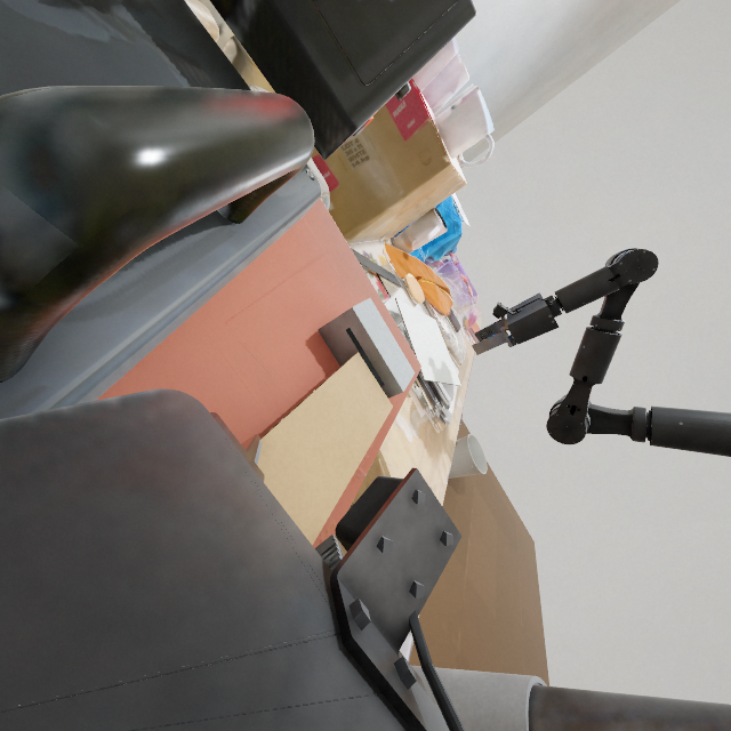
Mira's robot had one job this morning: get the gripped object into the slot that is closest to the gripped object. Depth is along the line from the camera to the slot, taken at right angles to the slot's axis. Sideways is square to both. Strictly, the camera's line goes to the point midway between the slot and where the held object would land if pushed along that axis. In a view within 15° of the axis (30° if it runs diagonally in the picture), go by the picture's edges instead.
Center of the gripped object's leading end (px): [374, 380]
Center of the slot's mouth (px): [365, 357]
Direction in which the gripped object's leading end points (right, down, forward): [0.36, -0.37, 0.86]
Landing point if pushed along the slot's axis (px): [377, 377]
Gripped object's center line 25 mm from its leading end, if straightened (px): [365, 391]
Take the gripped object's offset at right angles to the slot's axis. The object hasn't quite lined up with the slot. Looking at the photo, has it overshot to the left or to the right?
It has overshot to the right.
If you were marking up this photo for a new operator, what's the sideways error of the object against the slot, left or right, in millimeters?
Right, 21.2 mm
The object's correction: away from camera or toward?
Toward the camera.
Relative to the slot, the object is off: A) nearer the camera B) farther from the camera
B
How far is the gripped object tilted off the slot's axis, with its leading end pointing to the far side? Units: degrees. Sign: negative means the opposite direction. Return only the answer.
0
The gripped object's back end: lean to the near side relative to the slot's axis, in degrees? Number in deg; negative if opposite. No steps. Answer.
0
